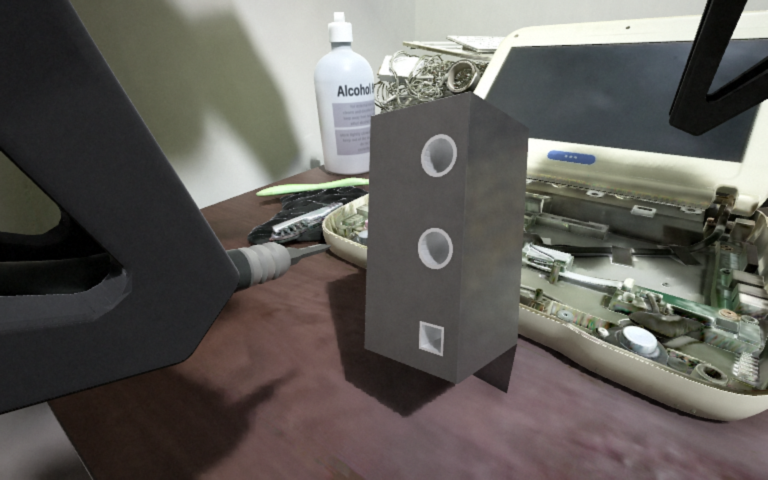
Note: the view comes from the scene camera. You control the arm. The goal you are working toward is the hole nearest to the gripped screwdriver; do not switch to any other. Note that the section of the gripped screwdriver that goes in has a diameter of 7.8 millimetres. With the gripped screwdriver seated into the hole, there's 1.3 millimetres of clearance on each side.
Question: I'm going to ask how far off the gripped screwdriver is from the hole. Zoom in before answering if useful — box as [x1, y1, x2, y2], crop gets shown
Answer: [240, 100, 550, 410]
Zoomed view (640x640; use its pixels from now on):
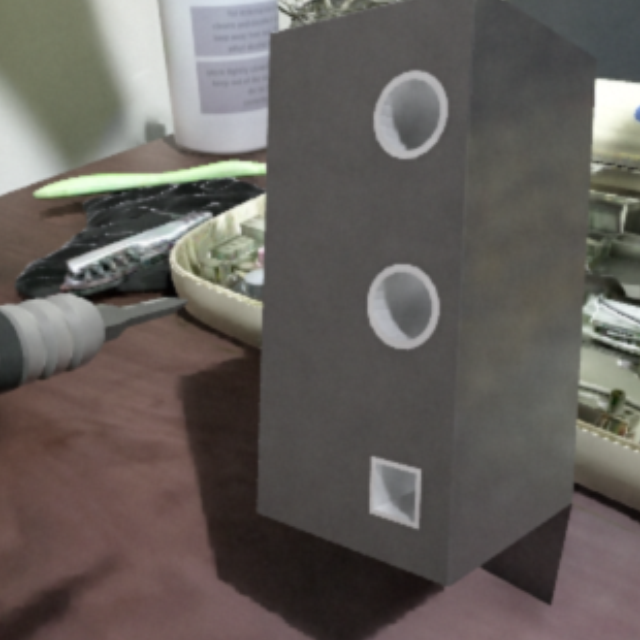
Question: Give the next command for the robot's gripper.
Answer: Tilt the gripped screwdriver's rear end 9° up in the image and 6° farther from the camera, pivoting on its leading end. Shift the gripped screwdriver 2.6 mm down in the image and 7.6 mm closer to the camera. Then slide it straight in.
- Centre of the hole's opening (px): (401, 306)
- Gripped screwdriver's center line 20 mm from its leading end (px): (43, 338)
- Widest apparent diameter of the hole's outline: 69 px
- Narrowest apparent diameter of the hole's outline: 58 px
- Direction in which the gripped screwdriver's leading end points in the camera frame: [0.57, -0.17, 0.81]
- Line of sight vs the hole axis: 33°
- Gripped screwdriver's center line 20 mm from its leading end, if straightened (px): (28, 308)
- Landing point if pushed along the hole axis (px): (359, 292)
